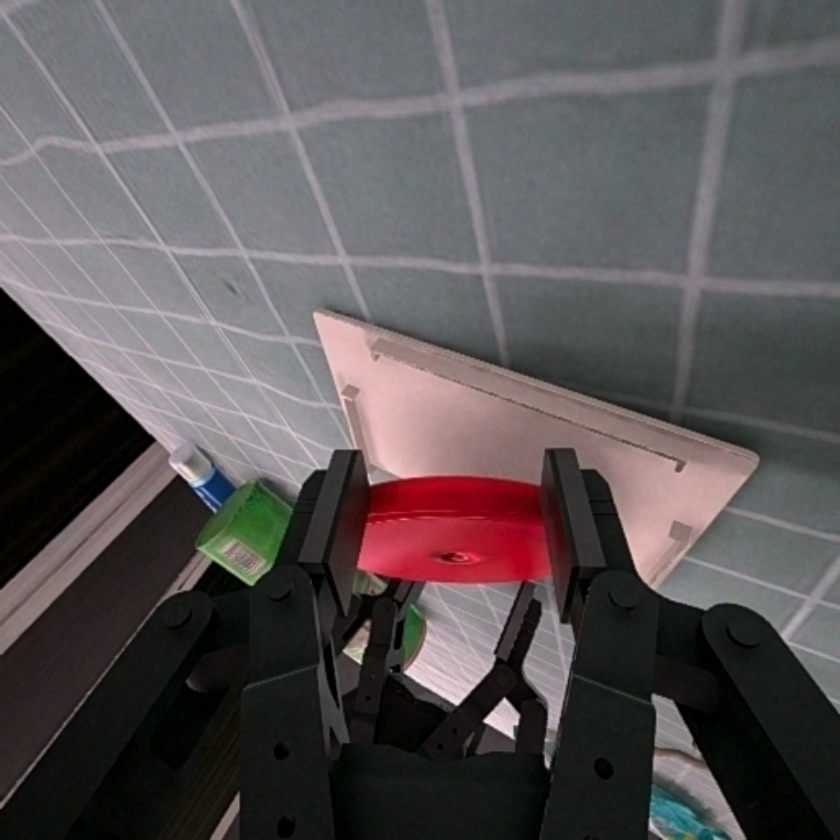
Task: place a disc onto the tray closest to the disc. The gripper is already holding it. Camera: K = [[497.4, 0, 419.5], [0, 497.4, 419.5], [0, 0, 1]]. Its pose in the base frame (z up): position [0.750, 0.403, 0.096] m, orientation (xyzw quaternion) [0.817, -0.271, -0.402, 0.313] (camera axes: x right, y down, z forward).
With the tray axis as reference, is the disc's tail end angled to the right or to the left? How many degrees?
right, 27°
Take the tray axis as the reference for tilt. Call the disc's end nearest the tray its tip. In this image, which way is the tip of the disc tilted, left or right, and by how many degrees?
Left, 27 degrees
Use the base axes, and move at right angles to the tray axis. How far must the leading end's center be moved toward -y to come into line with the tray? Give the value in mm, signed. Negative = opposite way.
-4.0
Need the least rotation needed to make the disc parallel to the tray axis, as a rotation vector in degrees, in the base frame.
[-24, -13, 0]
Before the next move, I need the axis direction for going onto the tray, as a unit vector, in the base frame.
[0.00, 0.00, -1.00]
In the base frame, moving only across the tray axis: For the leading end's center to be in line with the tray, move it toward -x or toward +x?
+x
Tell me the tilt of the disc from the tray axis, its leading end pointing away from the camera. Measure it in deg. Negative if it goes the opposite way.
-1
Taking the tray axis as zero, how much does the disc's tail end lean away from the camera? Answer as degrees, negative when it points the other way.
1
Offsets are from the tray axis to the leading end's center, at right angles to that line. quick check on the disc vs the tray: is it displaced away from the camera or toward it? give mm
away from the camera, 7.8 mm
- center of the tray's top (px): (492, 460)
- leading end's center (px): (457, 524)
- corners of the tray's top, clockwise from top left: (304, 307), (770, 464), (653, 592), (359, 459)
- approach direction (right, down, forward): [0.49, -0.73, 0.48]
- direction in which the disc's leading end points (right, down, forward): [0.04, -0.87, 0.49]
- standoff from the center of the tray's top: 25.9 mm
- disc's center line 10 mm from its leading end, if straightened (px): (445, 547)
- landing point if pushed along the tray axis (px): (487, 469)
